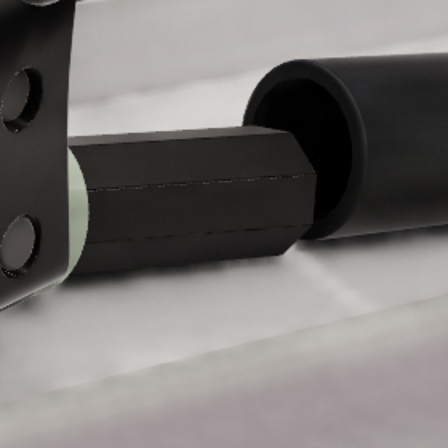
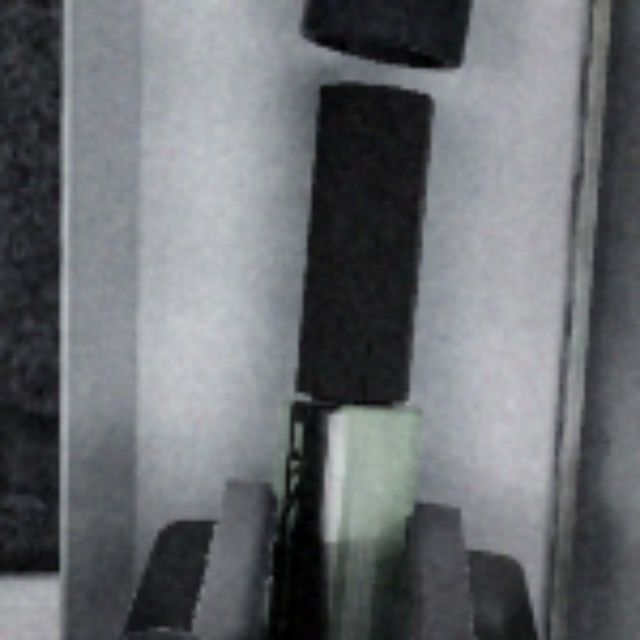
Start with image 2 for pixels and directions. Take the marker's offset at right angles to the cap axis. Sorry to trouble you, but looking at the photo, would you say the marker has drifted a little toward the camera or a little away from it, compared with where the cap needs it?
away

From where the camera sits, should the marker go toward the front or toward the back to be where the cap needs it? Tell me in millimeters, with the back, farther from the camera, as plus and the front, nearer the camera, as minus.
-3.9 mm

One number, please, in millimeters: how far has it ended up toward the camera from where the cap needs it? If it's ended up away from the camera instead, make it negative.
-3.9 mm

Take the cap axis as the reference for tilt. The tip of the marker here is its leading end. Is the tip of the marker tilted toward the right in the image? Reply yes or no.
no

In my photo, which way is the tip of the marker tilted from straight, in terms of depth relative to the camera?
Away from the camera
